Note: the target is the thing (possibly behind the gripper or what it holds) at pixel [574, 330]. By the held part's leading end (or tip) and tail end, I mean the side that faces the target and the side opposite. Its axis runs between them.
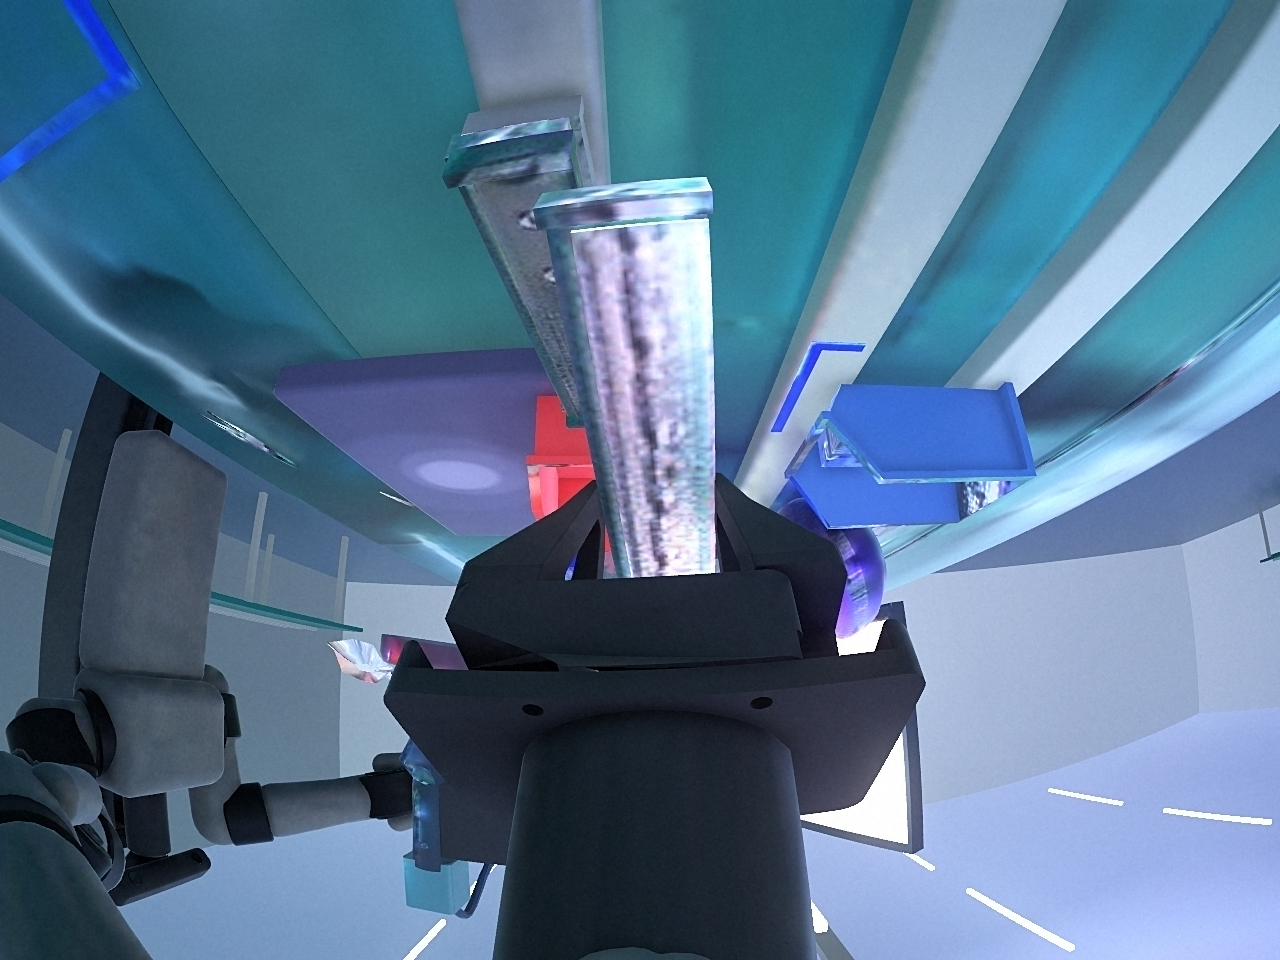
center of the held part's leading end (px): (655, 465)
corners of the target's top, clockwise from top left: (471, 186), (573, 170), (634, 415), (576, 419)
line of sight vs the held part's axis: 43°
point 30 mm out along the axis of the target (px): (571, 393)
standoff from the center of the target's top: 69.6 mm
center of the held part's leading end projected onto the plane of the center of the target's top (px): (650, 297)

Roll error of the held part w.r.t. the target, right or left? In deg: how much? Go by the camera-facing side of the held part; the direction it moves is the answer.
0°

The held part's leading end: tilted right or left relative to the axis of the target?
right

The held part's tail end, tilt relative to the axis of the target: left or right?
left

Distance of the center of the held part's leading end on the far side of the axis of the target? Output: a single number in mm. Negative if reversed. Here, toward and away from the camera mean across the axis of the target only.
-23.7

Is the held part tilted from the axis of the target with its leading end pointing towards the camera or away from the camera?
away

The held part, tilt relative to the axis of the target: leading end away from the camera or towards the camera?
away
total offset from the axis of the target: 38.5 mm
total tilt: 26°
